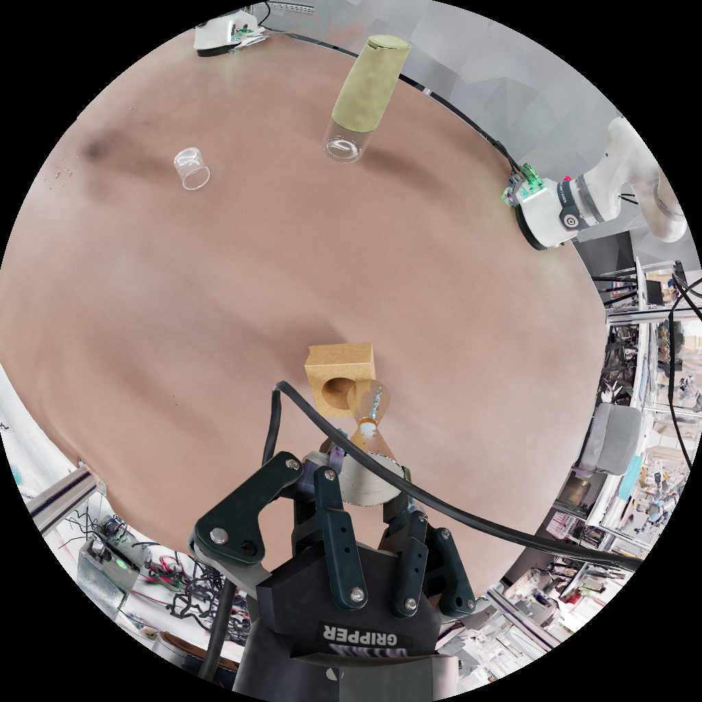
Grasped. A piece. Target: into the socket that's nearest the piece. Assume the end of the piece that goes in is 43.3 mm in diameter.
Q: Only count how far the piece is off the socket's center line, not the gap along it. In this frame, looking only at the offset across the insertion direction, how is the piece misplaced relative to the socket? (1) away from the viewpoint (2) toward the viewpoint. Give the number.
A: 2
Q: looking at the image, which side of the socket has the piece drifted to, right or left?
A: right
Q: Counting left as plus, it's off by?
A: -26.7 mm
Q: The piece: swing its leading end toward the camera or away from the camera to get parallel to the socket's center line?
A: toward
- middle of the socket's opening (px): (342, 394)
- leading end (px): (368, 399)
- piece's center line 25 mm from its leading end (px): (368, 411)
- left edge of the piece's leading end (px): (347, 396)
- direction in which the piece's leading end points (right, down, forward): [0.08, -0.26, 0.96]
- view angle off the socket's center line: 42 deg
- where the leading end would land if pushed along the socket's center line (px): (369, 394)
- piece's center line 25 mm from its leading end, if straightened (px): (367, 417)
